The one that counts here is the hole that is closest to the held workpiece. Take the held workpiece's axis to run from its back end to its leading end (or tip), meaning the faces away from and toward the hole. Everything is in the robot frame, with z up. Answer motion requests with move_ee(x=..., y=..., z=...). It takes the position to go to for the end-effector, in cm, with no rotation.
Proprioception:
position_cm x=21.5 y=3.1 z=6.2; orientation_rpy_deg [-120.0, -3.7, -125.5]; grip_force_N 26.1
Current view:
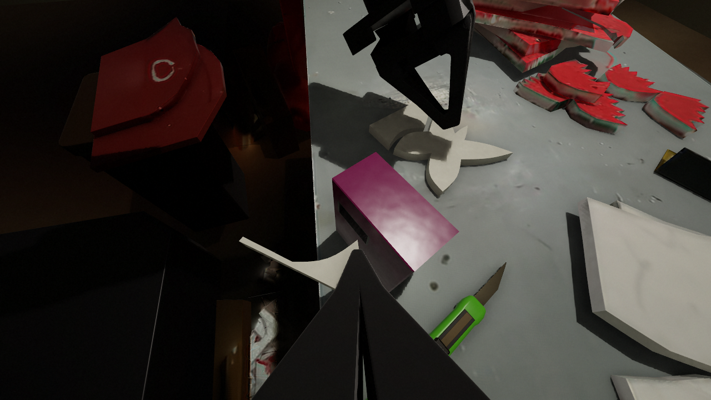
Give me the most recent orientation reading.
[-120.0, -3.7, -125.5]

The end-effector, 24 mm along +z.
move_ee(x=21.5, y=3.1, z=8.6)
